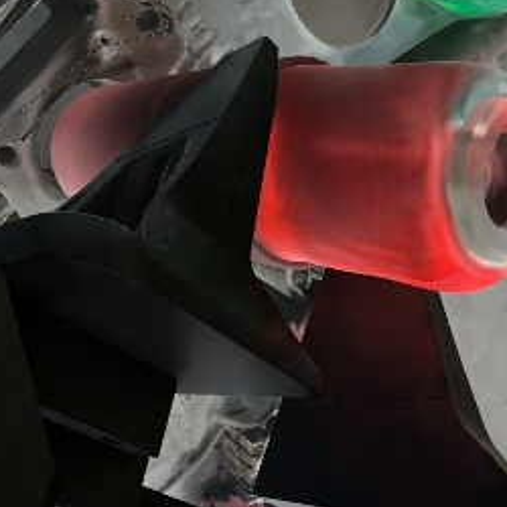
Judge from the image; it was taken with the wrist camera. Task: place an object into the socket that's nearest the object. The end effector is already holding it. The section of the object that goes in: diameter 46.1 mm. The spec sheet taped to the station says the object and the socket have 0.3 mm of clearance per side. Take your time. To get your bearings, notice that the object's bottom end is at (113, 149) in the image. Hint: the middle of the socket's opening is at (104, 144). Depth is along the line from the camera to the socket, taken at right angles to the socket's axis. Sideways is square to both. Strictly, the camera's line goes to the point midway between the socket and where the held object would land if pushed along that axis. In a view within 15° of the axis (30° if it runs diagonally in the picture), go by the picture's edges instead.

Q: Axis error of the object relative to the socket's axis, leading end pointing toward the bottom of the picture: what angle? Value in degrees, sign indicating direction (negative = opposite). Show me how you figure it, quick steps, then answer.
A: Leading end at (113, 149)
50 mm back along its center line: (191, 154)
If it were straight, that would be at (173, 179)
The difference has a component of 30.5 px toward the top of the picture
At about 3.54 px/mm, that's 30.5 / 3.54 = 8.6 mm
Its back end leans asin(8.6 / 50) = 10° that way, so its leading end points toward the bottom of the picture
Answer: 10
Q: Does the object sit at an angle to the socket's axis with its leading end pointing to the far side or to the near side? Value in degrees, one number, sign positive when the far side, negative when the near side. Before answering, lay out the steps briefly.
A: Leading end at (113, 149)
50 mm back along its center line: (191, 154)
If it were straight, that would be at (173, 179)
The difference has a component of 5.6 px to the far side
At about 3.08 px/mm, that's 5.6 / 3.08 = 1.8 mm
Its back end leans asin(1.8 / 50) = 2° that way, so its leading end points to the near side
Answer: -2
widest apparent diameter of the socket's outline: 129 px
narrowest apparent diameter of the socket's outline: 120 px
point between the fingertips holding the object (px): (315, 117)
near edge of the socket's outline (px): (46, 115)
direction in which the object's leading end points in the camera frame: [-0.59, 0.02, 0.80]
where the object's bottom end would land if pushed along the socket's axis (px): (105, 145)
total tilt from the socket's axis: 10°
